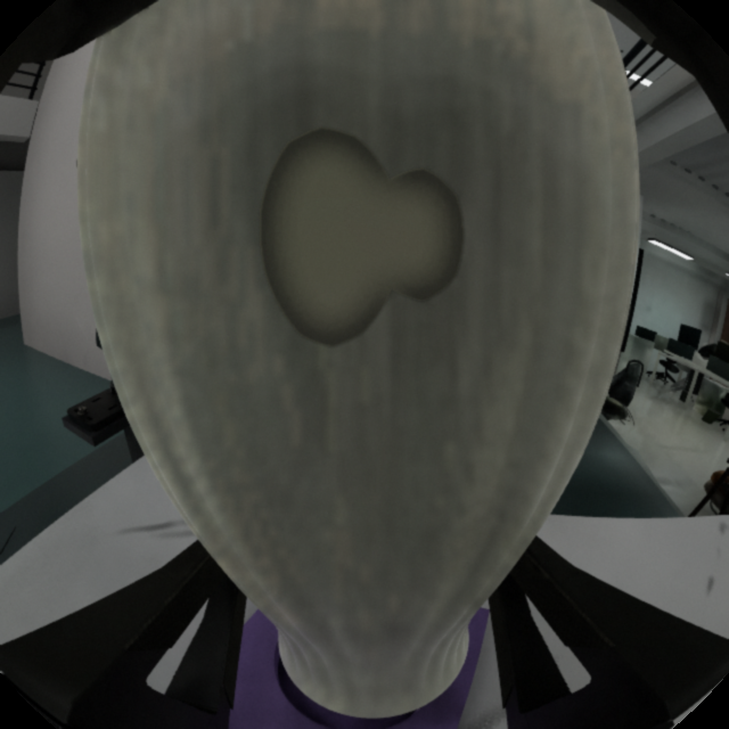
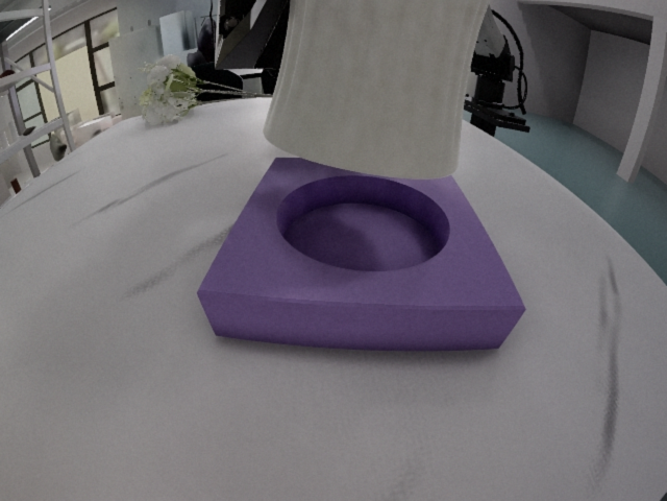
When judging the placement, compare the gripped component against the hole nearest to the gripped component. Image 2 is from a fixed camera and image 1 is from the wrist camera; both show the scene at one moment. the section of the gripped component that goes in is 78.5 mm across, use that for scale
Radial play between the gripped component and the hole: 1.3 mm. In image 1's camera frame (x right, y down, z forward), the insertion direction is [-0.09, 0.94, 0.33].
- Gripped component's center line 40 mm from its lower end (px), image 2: (379,43)
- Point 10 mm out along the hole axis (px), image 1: (359,653)
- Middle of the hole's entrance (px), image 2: (364,211)
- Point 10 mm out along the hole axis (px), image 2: (365,192)
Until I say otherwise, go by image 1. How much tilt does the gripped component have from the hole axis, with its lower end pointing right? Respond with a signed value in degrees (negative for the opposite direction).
7
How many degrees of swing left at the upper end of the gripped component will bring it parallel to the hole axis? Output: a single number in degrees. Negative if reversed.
-7
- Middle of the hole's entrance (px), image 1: (357,659)
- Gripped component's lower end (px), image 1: (373,634)
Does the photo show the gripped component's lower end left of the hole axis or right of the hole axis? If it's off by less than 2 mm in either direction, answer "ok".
Right
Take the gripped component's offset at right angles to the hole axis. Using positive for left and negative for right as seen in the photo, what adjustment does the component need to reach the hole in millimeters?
+3.7 mm
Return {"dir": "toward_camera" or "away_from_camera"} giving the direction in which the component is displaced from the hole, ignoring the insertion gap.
{"dir": "away_from_camera"}
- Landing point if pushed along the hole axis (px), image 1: (365,659)
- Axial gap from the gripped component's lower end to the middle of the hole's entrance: 34.8 mm
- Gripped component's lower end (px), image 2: (361,140)
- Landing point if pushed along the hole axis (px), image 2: (356,213)
